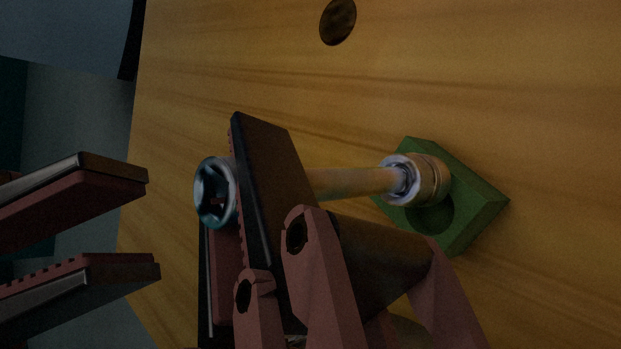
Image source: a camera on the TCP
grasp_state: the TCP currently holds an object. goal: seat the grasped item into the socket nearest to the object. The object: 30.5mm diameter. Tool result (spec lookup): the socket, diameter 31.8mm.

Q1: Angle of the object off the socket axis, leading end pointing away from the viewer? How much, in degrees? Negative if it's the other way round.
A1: 3

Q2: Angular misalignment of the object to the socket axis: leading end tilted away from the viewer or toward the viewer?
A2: away

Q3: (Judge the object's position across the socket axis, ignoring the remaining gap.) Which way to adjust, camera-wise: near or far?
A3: Far.
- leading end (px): [425, 180]
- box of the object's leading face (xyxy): [402, 154, 451, 206]
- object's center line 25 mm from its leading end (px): [406, 179]
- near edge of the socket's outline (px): [454, 209]
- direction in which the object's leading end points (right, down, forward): [0.67, 0.03, 0.75]
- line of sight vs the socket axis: 27°
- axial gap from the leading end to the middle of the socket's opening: 0.0038 m
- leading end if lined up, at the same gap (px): [425, 209]
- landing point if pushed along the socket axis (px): [428, 180]
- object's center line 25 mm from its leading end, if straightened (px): [403, 179]
